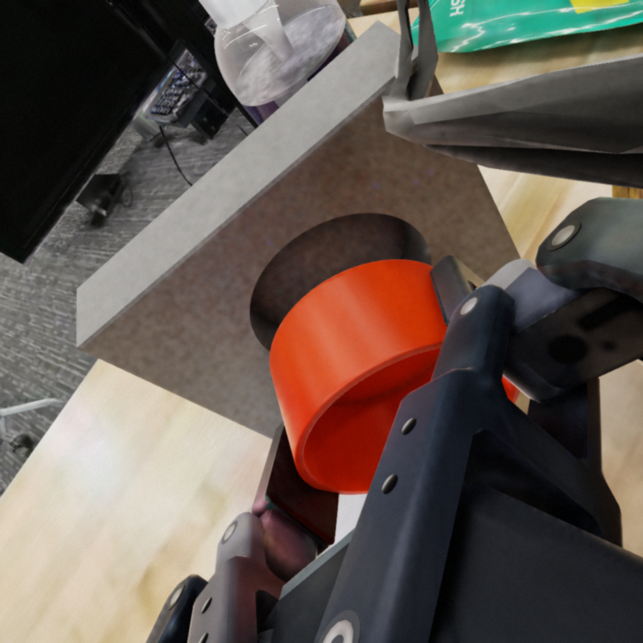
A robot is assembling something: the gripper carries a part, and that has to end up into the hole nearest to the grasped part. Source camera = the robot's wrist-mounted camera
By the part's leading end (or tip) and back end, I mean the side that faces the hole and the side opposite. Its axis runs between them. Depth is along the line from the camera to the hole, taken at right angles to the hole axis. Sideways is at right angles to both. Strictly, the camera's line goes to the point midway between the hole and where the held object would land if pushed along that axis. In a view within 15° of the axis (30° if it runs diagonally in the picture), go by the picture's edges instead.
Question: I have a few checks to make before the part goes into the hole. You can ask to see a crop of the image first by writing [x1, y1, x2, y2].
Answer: [150, 120, 470, 440]
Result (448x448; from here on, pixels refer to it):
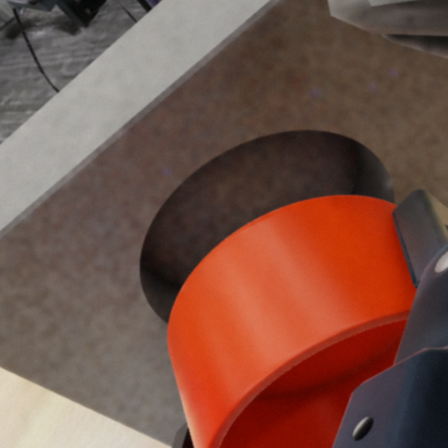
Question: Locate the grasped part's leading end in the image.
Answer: [301, 304]
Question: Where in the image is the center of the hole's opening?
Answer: [272, 248]
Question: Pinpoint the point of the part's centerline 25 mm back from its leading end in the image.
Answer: [349, 394]
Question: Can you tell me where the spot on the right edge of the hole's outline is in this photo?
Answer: [391, 181]
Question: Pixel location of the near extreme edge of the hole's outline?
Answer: [220, 154]
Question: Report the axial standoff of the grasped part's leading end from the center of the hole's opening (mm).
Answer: 17.8 mm
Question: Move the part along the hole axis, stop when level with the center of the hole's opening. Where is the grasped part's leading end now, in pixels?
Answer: [271, 251]
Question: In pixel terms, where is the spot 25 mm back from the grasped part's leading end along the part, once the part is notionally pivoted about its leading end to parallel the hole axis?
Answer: [351, 395]
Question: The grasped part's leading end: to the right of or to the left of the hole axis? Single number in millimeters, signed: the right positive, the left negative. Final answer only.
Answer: -0.4
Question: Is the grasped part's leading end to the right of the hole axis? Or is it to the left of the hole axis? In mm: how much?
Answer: Left, 0.4 mm
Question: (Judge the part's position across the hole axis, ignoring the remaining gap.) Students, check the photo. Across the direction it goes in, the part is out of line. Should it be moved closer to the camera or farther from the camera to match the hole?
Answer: Closer
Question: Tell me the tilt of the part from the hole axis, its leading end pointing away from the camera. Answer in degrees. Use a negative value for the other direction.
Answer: +1.2
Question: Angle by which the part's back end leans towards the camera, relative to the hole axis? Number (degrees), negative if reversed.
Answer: +1.2
